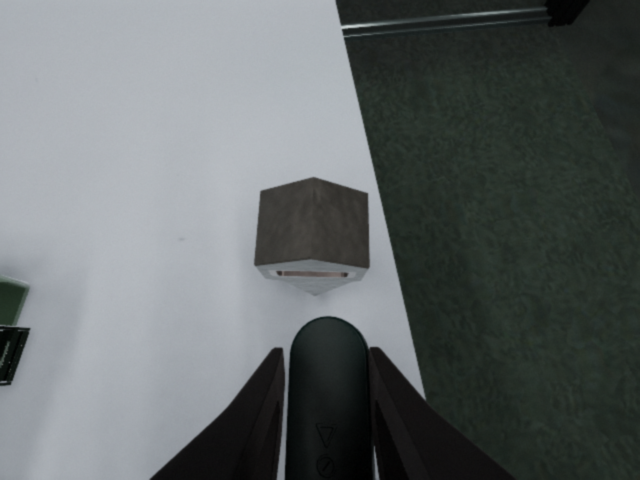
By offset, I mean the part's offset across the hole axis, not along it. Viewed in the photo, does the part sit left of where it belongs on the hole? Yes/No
No
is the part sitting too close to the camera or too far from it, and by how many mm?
too close to the camera, 5.3 mm
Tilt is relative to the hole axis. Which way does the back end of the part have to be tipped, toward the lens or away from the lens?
Away from the lens
